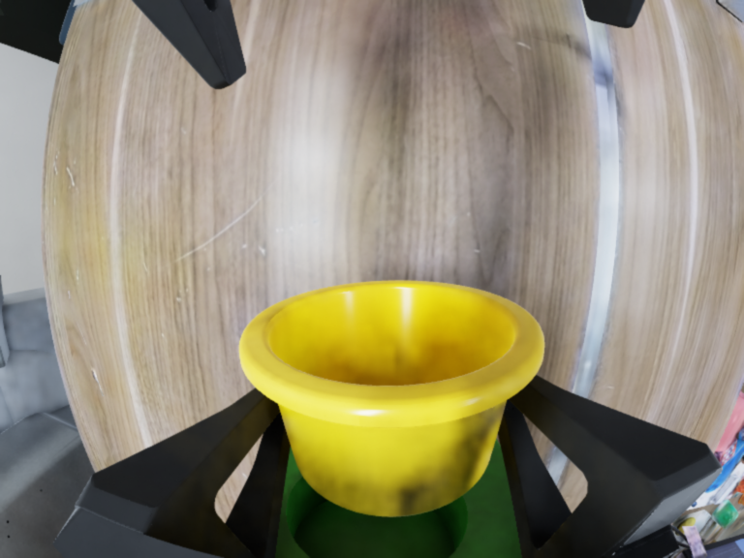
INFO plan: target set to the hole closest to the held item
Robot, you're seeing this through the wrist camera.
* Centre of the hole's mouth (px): x=377, y=506
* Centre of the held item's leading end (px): x=392, y=443
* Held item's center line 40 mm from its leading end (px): x=391, y=341
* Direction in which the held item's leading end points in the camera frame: [0.04, 0.97, 0.25]
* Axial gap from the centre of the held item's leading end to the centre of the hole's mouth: 0.0354 m
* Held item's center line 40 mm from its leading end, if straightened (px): x=402, y=337
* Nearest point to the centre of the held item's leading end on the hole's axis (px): x=383, y=441
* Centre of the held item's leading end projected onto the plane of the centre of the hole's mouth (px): x=385, y=508
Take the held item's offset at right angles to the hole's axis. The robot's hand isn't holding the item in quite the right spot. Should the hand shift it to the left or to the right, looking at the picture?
It should shift it to the left.
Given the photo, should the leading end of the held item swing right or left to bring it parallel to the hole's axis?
Left
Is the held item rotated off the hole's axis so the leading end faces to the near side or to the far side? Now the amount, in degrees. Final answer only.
Far side, 4.7°
